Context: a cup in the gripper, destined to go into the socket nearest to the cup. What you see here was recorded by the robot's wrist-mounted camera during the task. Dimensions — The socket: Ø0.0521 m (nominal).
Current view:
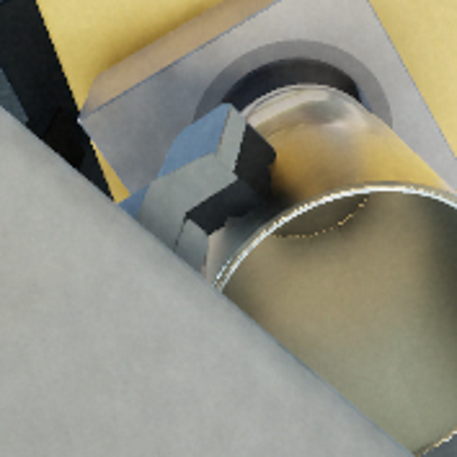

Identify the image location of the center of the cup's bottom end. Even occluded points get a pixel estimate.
(300, 159)

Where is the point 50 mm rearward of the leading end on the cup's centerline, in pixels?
(341, 267)

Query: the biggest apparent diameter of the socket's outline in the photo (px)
170 px

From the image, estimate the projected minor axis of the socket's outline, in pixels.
155 px

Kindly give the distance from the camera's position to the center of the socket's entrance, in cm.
21.3 cm

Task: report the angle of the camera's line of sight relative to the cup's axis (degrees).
29°

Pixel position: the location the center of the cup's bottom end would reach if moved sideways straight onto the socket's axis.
(301, 158)

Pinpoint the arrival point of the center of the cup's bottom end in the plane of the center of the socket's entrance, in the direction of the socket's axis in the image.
(293, 140)

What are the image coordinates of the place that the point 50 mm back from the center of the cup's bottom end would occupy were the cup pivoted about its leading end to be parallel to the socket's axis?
(339, 258)

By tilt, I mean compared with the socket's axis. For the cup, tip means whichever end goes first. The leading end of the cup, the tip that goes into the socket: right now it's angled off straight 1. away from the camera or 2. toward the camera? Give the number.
2

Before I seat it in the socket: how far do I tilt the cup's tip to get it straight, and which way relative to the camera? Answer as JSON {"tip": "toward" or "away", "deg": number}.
{"tip": "away", "deg": 3}

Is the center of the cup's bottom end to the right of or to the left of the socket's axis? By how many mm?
Left, 0.3 mm
